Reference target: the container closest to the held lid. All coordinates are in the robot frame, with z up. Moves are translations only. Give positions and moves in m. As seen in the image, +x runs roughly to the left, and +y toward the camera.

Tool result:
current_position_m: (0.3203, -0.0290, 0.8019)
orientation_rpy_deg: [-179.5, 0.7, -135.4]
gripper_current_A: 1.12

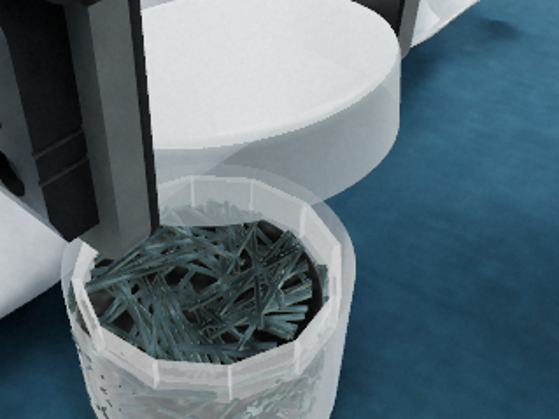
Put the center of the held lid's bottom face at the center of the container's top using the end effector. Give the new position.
(0.3244, -0.0210, 0.7785)
